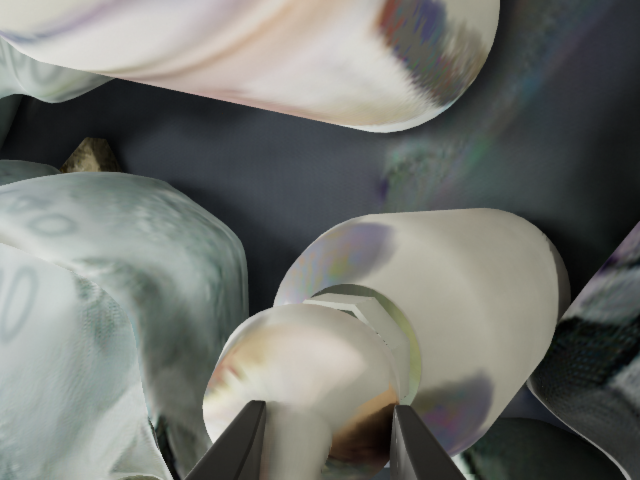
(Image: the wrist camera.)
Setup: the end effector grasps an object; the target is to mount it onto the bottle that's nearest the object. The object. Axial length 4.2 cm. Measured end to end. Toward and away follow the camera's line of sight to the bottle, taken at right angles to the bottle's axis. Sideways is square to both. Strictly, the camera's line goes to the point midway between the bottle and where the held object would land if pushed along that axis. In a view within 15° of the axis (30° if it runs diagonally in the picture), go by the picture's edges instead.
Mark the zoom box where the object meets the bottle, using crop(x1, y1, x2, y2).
crop(210, 130, 560, 480)
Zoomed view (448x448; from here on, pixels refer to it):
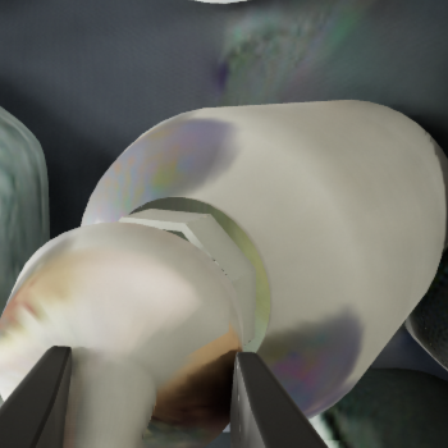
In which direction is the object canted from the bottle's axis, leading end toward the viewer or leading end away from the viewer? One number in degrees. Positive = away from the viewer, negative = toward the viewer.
8
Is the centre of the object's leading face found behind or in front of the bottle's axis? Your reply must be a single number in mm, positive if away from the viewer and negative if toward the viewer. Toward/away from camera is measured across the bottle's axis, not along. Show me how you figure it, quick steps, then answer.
Leading end at (126, 318), bottle at (152, 305)
Gap along the axis ≈ 8.7 mm
Pushed straight on, it lands at (152, 304)
Its miss has a component of 1.0 px toward the viewer
Scale that way ≈ 4.94 px/mm
Offset = 1.0 / 4.94 = 0.2 mm
So: -0.2
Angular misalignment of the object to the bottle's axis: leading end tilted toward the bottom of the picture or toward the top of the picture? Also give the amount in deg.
up, 29°
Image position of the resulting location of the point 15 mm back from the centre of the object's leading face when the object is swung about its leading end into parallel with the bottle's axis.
(73, 346)
